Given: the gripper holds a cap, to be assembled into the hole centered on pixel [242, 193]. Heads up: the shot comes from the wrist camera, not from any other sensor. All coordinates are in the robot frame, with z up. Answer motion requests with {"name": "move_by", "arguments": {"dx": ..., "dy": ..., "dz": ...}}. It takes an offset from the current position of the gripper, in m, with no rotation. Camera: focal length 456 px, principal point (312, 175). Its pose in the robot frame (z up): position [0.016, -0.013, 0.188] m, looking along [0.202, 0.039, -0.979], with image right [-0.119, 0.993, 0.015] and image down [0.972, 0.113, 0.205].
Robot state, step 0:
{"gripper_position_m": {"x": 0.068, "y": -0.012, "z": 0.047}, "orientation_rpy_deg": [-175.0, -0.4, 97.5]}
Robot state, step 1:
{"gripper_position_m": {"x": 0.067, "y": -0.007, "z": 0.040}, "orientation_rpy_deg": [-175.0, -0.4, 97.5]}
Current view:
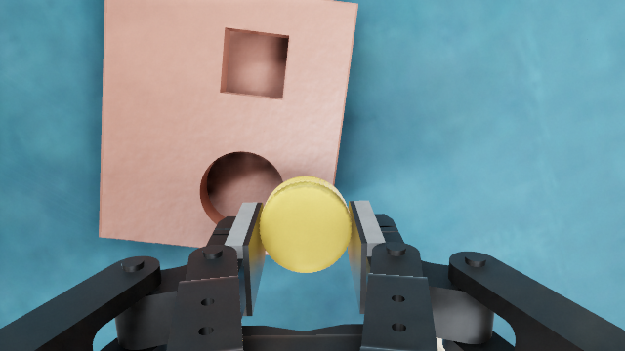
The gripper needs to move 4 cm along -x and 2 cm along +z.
{"name": "move_by", "arguments": {"dx": -0.040, "dy": 0.000, "dz": 0.020}}

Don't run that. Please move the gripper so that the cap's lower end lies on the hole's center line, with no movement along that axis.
{"name": "move_by", "arguments": {"dx": -0.005, "dy": -0.024, "dz": 0.000}}

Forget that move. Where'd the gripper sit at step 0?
{"x": 0.068, "y": -0.012, "z": 0.047}
